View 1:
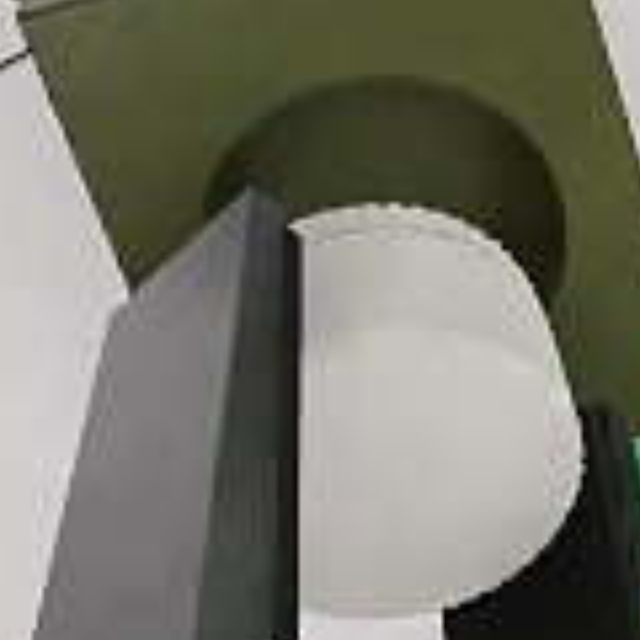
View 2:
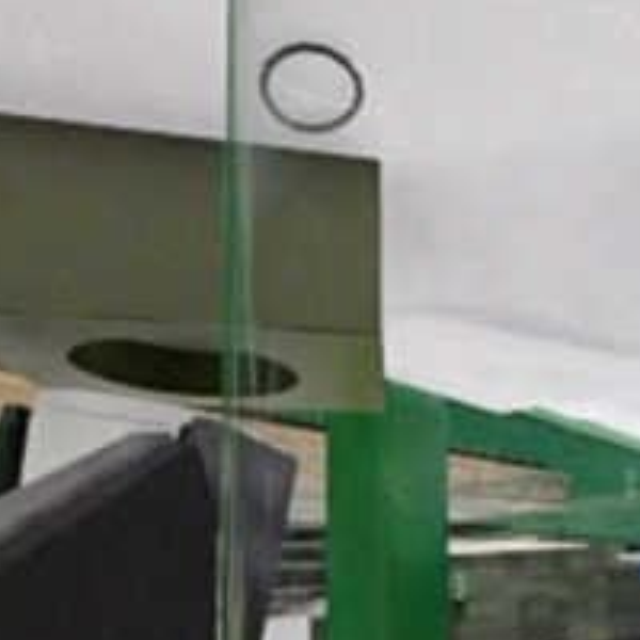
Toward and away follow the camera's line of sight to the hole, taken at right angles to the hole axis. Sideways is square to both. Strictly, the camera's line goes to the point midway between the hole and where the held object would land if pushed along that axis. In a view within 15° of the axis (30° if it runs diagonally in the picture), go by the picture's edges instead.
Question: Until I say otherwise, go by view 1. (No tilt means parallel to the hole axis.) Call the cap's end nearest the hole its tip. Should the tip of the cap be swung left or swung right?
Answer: It should be swung right.
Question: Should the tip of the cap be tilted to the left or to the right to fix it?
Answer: The tip should be tilted to the right.
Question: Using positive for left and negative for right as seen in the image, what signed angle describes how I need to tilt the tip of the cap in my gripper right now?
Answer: -5°
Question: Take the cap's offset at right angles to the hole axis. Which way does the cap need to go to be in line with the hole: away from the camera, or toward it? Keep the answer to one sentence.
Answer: It needs to go toward the camera.
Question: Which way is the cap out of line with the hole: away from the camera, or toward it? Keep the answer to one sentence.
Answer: It is out of line away from the camera.
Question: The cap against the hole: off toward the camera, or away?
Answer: away
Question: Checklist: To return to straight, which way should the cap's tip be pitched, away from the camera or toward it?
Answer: The tip should be pitched 7° away from the camera.
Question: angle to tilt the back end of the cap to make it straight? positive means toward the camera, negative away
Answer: +7°
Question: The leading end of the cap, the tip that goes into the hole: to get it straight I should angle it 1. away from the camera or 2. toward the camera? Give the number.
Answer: 1
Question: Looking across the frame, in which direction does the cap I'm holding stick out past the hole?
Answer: To the left.
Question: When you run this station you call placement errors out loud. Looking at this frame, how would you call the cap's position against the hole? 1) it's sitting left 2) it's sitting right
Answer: 1
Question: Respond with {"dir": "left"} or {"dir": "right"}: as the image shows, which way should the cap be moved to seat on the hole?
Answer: {"dir": "right"}
